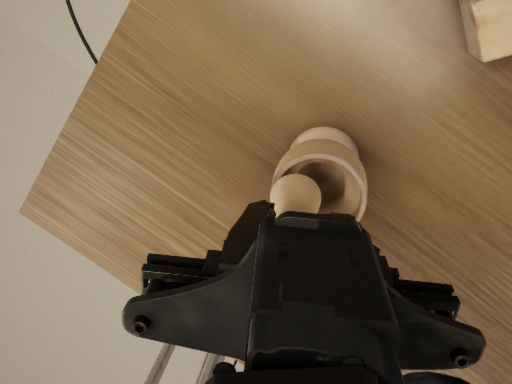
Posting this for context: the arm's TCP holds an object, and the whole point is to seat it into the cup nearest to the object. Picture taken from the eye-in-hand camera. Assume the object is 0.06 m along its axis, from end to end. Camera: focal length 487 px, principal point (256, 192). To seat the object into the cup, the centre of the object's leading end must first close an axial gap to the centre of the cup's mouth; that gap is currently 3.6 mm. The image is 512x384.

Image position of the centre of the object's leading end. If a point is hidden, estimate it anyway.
(295, 197)
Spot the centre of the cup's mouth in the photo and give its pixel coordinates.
(317, 199)
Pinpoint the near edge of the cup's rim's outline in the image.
(325, 158)
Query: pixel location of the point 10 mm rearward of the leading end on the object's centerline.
(295, 205)
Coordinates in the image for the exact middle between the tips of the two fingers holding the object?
(295, 230)
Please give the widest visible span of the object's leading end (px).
51
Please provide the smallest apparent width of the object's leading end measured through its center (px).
47
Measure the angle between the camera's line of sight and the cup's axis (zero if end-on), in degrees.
24
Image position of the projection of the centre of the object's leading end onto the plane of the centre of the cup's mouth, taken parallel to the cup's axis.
(296, 194)
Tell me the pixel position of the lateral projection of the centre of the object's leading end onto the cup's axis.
(317, 202)
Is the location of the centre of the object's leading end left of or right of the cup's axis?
left
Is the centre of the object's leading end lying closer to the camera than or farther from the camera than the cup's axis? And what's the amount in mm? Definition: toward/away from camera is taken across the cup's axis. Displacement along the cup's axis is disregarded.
0.3 mm closer
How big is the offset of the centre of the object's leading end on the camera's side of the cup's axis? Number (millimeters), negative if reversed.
0.3
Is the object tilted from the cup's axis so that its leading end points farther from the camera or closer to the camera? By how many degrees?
4° farther
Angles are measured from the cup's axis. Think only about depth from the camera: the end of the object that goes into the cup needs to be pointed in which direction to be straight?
Toward the camera
